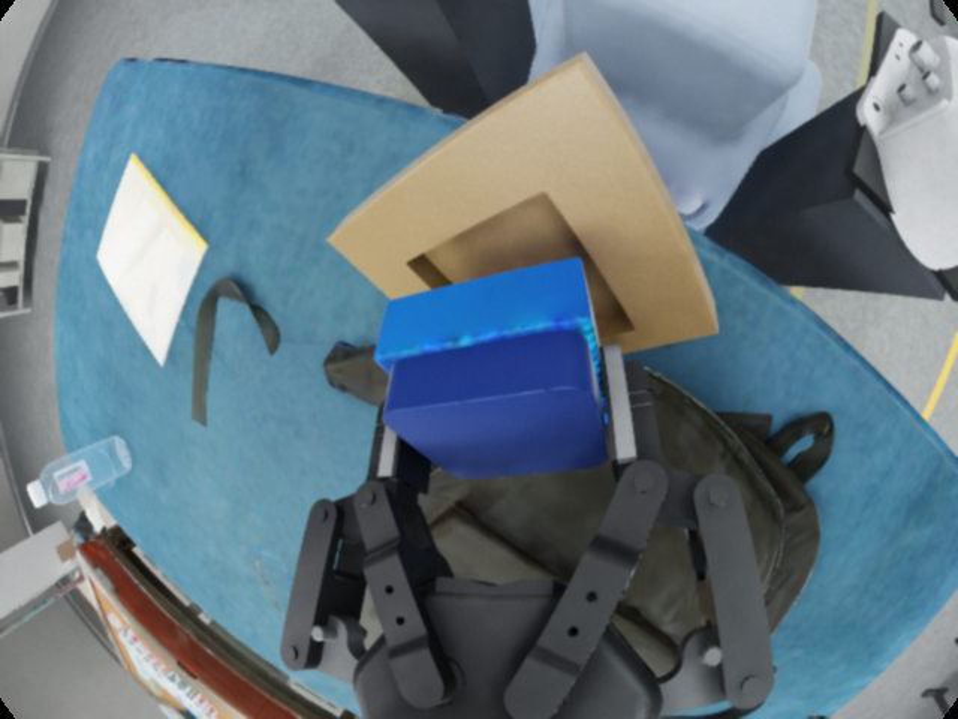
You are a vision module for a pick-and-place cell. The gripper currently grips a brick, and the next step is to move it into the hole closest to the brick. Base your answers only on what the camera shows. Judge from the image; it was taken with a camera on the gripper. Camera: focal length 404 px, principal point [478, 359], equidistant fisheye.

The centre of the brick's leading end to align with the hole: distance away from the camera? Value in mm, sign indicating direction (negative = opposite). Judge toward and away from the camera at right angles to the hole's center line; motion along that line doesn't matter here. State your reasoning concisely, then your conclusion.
Leading end at [507, 338], hole at [520, 294]
Gap along the axis ≈ 22.4 mm
Pushed straight in, it lands at [521, 294]
Its miss has a component of 0.1 px away from the camera
Scale that way ≈ 1.75 px/mm
Offset = 0.1 / 1.75 = 0.1 mm
So: -0.1

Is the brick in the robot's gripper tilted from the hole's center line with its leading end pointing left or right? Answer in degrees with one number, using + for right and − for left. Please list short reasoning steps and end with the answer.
Leading end at [507, 338]
30 mm back along its center line: [506, 413]
If it were straight, that would be at [484, 410]
The difference has a component of 22.6 px right
At about 3.15 px/mm, that's 22.6 / 3.15 = 7.2 mm
Its back end leans asin(7.2 / 30) = 14° that way, so its leading end points left
So: -14

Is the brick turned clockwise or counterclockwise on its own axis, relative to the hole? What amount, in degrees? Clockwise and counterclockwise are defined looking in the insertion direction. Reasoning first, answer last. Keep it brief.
Across its leading end, its midline runs from [428, 353] to [595, 322]
Matched to the hole, that would run from [444, 366] to [585, 303]
So it's rolled about 19° clockwise
So: 19° clockwise

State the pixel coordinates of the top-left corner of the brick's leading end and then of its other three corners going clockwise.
[386, 299], [580, 254], [605, 370], [460, 392]

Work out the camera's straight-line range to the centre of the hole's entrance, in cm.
15.9 cm

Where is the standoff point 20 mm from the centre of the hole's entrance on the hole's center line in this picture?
[507, 332]

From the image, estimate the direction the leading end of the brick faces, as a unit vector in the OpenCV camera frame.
[0.05, -0.83, 0.56]
